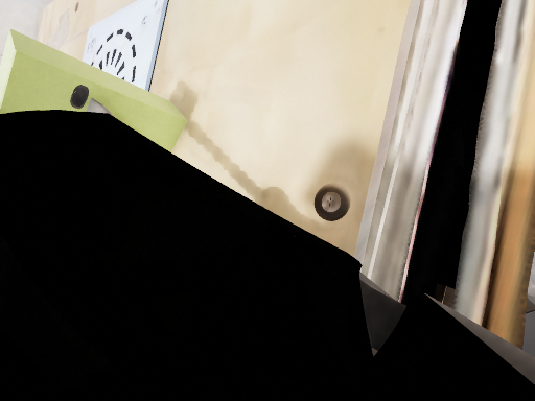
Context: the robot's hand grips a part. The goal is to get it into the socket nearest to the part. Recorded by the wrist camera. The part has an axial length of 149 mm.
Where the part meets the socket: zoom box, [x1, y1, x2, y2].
[30, 40, 140, 150]
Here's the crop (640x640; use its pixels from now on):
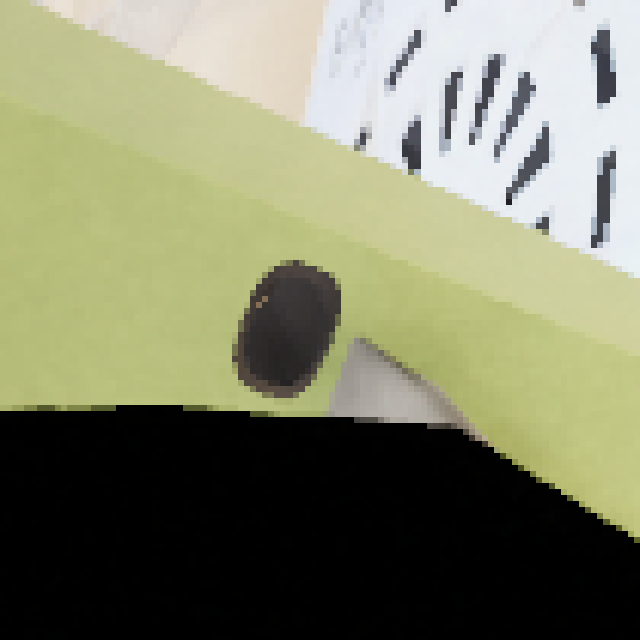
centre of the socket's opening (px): (287, 331)
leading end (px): (345, 377)
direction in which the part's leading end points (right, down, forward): [-0.75, -0.56, 0.35]
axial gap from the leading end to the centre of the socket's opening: 0.3 mm
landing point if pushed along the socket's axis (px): (344, 375)
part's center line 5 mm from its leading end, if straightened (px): (359, 404)
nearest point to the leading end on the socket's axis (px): (288, 333)

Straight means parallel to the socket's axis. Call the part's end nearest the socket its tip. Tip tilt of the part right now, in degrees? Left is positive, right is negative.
+13.8°

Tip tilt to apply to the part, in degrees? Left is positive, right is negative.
-13.8°

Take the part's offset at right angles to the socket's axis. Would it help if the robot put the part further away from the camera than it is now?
No

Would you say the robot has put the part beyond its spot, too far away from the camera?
Yes
